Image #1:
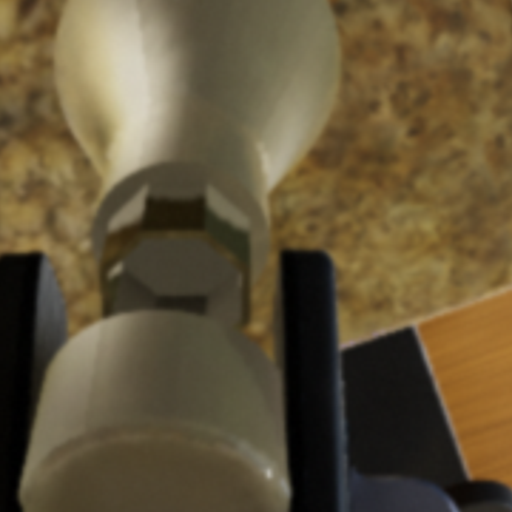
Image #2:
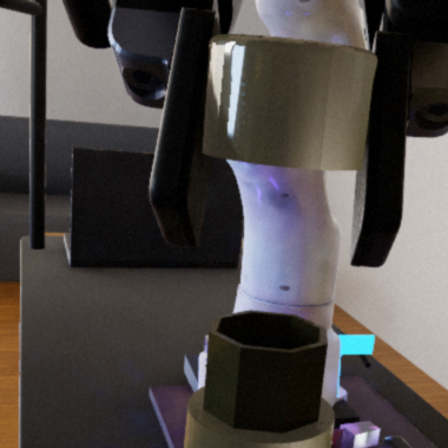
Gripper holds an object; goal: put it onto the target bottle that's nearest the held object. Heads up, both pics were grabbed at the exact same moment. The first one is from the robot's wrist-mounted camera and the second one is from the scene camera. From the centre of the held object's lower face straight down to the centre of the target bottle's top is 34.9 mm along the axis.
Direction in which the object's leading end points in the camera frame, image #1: [-0.01, -0.43, 0.90]
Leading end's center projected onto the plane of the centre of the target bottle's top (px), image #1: [177, 268]
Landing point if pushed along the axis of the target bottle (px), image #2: [266, 337]
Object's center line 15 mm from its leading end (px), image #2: [291, 73]
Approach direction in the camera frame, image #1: [-0.01, -0.43, 0.90]
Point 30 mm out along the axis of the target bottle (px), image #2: [284, 182]
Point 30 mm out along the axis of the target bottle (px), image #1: [165, 419]
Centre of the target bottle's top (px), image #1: [175, 296]
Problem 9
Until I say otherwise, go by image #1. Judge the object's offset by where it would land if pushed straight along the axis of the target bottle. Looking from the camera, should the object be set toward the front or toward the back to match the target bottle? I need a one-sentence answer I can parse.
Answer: It should be set toward the back.
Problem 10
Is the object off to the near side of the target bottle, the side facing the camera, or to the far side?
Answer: near
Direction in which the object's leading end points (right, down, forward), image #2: [-0.10, 0.96, 0.26]
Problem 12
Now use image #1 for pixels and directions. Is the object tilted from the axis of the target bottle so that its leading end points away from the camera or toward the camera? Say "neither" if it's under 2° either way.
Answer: neither
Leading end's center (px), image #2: [283, 158]
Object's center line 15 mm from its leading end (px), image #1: [157, 498]
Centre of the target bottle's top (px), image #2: [269, 329]
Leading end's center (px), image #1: [164, 413]
